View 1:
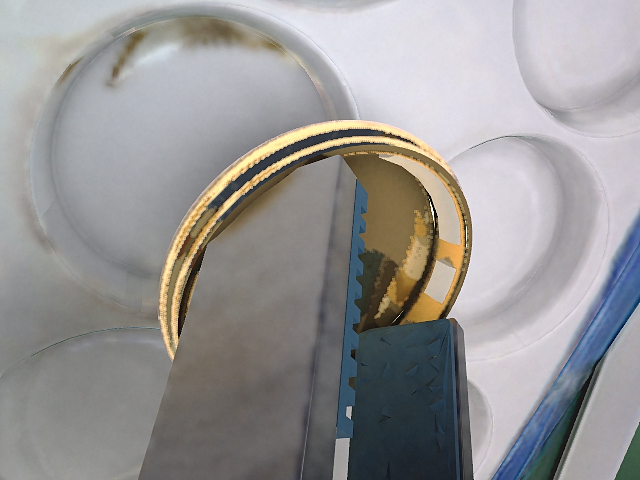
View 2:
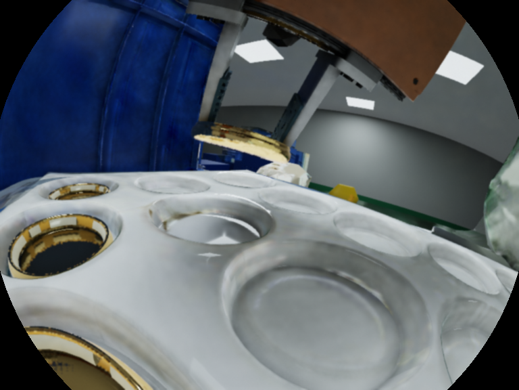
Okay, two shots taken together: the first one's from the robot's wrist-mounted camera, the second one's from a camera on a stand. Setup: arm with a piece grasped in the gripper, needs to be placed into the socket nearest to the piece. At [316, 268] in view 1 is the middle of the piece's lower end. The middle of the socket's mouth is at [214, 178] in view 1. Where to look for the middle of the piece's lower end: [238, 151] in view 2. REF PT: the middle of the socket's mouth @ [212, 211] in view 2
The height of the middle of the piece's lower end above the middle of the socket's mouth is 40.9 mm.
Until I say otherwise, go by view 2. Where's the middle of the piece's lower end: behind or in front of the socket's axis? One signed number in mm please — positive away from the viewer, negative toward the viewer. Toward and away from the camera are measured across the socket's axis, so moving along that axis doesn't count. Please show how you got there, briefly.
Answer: View 2: leading end at [238, 151], socket at [212, 211]
View 1: leading end at [316, 268], socket at [214, 178]
Let g be the gap along the axis, d the offset away from view 2's camera, and s the offset to the right in view 2
s ≈ 12.7 mm
In view 2 it looks 40.6 mm out along the axis: 0.94 g + 0.34 d - 0.02 s = 40.6
In view 1 it looks 8.6 mm across the axis (right is positive): 0.99 d + 0.13 s = 8.6
Solving: g = 40.9 mm, d = 7.0 mm
So: +7.0

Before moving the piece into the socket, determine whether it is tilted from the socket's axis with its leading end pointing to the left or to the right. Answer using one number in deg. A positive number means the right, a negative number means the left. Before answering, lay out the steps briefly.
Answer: Leading end at [238, 151]
10 mm back along its center line: [242, 136]
If it were straight, that would be at [240, 136]
The difference has a component of 2.0 px to the right
At about 1.51 px/mm, that's 2.0 / 1.51 = 1.3 mm
Its tail end leans asin(1.3 / 10) = 7° that way, so its leading end points to the left
So: -7

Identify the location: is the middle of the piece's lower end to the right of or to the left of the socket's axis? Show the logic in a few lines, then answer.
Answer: Leading end at [238, 151], socket at [212, 211]
Gap along the axis ≈ 40.9 mm
Pushed straight in, it lands at [230, 209]
Its miss has a component of 18.5 px to the right
Scale that way ≈ 1.45 px/mm
Offset = 18.5 / 1.45 = 12.8 mm
So: right

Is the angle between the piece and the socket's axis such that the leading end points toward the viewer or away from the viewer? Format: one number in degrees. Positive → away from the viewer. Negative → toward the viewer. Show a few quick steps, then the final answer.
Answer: If it were straight, the piece would be seen about 89° from end-on
It's seen about 91° from end-on
Its tail end leans 91 - 89 = 2° away from the viewer, so its leading end points toward the viewer
So: -2
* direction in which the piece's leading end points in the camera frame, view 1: [-0.44, -0.49, 0.75]
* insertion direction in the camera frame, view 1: [-0.35, -0.42, 0.83]
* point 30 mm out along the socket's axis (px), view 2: [216, 166]
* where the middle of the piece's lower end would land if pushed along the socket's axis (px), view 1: [263, 198]

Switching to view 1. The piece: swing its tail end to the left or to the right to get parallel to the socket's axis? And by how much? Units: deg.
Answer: 5 deg left

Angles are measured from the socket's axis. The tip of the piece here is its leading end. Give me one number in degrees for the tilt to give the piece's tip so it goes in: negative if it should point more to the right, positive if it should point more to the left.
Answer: -5°

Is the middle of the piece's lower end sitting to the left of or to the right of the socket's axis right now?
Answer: right

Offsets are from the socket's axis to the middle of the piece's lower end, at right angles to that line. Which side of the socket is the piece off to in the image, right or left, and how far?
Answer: Right, 12.6 mm
